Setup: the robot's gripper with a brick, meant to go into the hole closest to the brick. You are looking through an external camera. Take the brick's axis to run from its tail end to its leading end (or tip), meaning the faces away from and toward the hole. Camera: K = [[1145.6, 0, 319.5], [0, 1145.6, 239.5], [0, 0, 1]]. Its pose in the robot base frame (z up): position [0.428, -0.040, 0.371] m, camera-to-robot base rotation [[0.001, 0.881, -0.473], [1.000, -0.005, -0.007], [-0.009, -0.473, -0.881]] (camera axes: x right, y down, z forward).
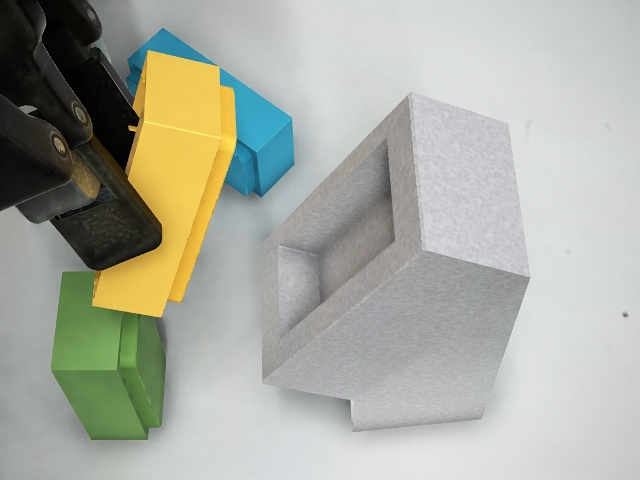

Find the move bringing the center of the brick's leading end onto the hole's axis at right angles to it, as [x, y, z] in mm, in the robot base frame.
[4.0, -0.1, -0.3]

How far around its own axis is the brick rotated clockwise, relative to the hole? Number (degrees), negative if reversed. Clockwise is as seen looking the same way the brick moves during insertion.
-17

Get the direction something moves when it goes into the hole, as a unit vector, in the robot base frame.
[-0.01, 0.87, -0.49]

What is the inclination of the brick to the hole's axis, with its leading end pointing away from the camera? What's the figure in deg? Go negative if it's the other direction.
-10

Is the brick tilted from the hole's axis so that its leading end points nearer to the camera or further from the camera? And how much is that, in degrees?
Nearer, 10 deg

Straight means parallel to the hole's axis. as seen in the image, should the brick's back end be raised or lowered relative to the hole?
it should be raised.

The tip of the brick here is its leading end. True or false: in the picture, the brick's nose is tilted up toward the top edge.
True

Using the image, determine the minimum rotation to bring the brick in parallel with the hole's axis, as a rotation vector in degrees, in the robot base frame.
[-10, 1, 2]

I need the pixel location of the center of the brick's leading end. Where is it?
(206, 198)

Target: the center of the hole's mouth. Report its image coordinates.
(330, 243)

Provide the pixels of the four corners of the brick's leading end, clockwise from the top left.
(234, 83), (237, 143), (180, 308), (180, 244)

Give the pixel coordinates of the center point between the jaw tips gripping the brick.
(135, 207)

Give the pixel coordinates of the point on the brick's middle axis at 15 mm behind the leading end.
(151, 187)

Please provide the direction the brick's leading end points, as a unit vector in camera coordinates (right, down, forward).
[0.95, 0.18, 0.27]

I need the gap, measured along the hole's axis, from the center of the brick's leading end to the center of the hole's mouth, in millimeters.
38.6 mm

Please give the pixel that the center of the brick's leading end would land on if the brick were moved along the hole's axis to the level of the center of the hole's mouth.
(330, 230)
